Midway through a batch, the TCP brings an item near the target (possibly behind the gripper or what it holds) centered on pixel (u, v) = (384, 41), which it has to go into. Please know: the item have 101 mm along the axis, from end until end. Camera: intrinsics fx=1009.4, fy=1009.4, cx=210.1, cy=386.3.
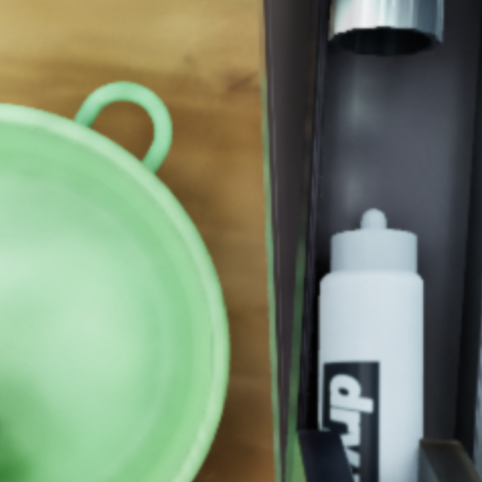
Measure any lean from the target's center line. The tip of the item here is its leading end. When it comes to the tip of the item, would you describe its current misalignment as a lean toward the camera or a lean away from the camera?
Away
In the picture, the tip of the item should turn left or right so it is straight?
right
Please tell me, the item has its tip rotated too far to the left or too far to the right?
Too far to the left.
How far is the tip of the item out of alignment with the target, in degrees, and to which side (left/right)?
3.1 degrees, left
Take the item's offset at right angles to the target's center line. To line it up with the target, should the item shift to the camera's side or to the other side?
the camera's side
